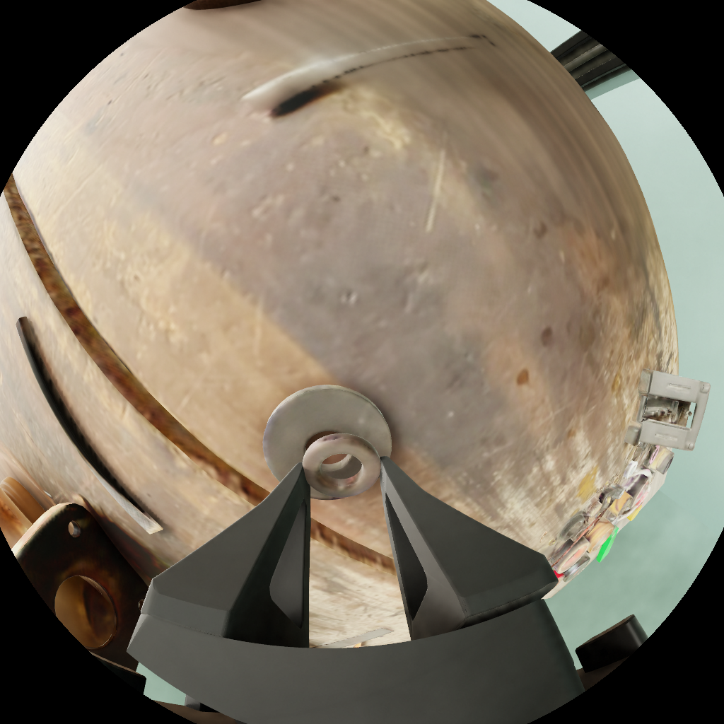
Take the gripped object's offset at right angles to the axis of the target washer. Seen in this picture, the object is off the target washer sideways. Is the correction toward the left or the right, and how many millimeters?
Toward the left, 4.6 mm
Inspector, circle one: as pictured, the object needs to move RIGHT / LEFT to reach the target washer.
Left
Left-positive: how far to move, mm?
4.6 mm
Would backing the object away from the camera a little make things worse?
Yes
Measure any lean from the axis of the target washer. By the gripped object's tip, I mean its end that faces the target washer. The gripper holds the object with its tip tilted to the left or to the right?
The tip is tilted to the right.
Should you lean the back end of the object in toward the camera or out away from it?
toward
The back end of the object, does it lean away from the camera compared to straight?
Yes
